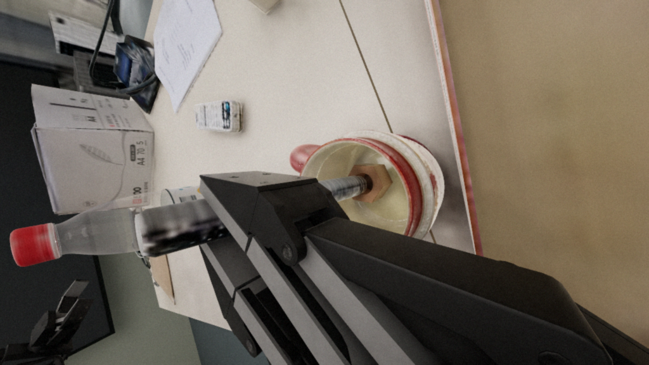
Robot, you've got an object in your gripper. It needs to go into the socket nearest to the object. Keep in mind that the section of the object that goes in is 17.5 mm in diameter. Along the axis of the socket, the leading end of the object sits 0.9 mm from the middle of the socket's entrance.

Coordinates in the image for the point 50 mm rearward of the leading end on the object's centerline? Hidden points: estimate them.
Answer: (324, 192)
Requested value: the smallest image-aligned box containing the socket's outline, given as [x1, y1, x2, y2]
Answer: [352, 172, 373, 194]
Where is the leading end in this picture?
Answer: (359, 184)
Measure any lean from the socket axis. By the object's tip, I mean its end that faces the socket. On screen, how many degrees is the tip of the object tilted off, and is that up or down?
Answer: 2°, down
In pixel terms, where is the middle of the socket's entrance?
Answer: (362, 183)
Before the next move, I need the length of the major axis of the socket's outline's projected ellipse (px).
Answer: 22 px
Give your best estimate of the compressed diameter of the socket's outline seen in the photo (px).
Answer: 20 px
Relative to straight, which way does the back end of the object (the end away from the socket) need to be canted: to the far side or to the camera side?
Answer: Camera side
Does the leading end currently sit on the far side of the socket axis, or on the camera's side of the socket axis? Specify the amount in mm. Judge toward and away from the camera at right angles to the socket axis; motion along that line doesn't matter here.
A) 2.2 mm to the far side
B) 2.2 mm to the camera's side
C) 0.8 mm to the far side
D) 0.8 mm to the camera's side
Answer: A
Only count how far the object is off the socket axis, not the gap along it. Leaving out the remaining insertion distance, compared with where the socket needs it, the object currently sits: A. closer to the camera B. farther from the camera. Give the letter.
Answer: B
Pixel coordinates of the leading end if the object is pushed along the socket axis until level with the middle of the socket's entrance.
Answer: (360, 184)
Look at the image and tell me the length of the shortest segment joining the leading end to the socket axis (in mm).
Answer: 2.2 mm
